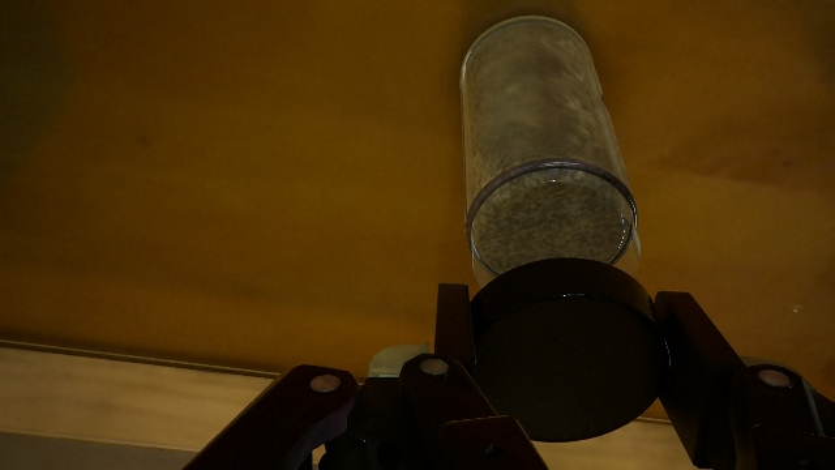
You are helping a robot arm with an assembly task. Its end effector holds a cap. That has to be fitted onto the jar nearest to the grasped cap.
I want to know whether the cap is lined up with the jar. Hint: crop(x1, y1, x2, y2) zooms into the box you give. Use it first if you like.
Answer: crop(380, 80, 730, 430)
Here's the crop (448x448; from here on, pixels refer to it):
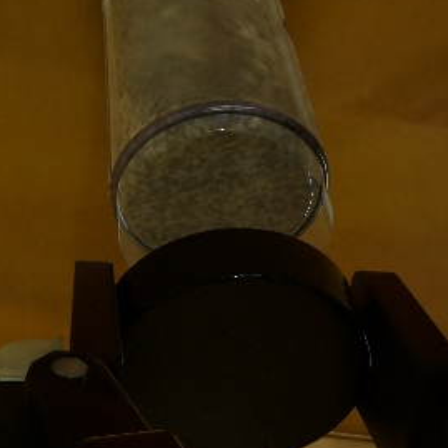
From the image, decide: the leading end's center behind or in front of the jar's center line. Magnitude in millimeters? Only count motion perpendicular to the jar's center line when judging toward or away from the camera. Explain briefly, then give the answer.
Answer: Leading end at (226, 327), jar at (224, 233)
Gap along the axis ≈ 19.6 mm
Pushed straight on, it lands at (214, 247)
Its miss has a component of 13.1 px away from the viewer
Scale that way ≈ 3.68 px/mm
Offset = 13.1 / 3.68 = 3.6 mm
Final answer: 3.6 mm behind
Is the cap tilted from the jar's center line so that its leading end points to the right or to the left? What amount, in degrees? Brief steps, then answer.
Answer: Leading end at (226, 327)
10 mm back along its center line: (234, 368)
If it were straight, that would be at (232, 373)
The difference has a component of 2.3 px to the right
At about 6.02 px/mm, that's 2.3 / 6.02 = 0.4 mm
Its back end leans asin(0.4 / 10) = 2° that way, so its leading end points to the left
Final answer: 2° left
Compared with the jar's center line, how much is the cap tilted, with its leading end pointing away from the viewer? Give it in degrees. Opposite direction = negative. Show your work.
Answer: If it were straight, the cap would be seen about 51° from end-on
It's seen about 44° from end-on
Its back end leans 51 - 44 = 7° toward the viewer, so its leading end points away from the viewer
Final answer: +7
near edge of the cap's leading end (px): (210, 228)
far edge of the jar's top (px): (234, 302)
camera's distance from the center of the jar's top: 18.2 cm
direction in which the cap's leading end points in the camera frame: [0.02, -0.58, 0.82]
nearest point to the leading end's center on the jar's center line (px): (237, 313)
